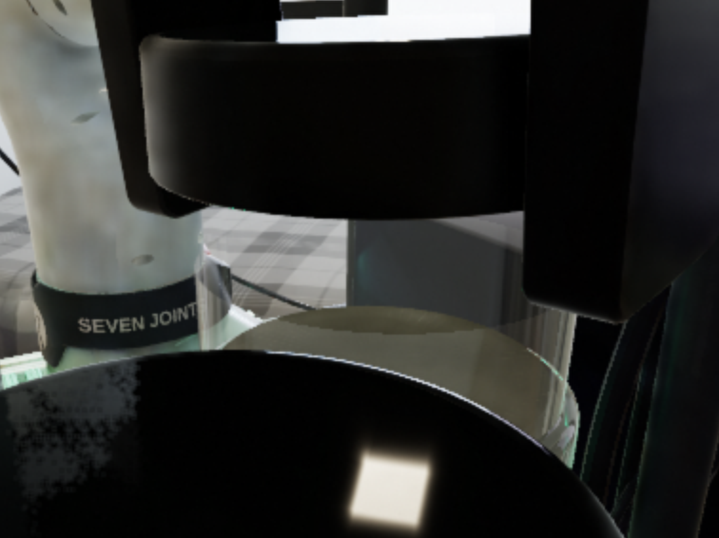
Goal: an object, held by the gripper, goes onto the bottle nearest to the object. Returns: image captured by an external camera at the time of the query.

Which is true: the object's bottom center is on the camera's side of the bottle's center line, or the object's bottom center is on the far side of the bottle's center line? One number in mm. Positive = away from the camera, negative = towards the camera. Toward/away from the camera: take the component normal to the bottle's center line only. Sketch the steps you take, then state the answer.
Bottom at (379, 158), bottle at (376, 365)
Gap along the axis ≈ 24.0 mm
Pushed straight on, it lands at (372, 376)
Its miss has a component of 10.9 px towards the camera
Scale that way ≈ 3.96 px/mm
Offset = 10.9 / 3.96 = 2.8 mm
Answer: -2.8
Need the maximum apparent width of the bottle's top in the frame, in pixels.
340
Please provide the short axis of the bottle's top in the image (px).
149
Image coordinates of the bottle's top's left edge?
(213, 359)
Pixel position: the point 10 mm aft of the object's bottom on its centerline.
(381, 51)
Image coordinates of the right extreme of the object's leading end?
(621, 157)
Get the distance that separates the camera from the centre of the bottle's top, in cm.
9.1 cm
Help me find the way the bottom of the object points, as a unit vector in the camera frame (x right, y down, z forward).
[0.04, 0.92, 0.40]
